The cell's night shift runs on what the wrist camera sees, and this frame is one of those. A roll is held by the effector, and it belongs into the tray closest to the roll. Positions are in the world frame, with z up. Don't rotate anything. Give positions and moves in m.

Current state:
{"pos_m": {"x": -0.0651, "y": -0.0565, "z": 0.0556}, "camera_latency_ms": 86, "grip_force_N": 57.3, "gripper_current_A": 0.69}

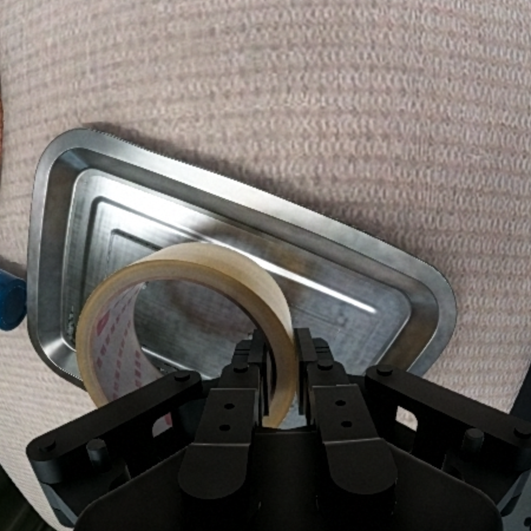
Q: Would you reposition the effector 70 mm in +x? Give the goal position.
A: {"x": 0.0049, "y": -0.0565, "z": 0.0556}
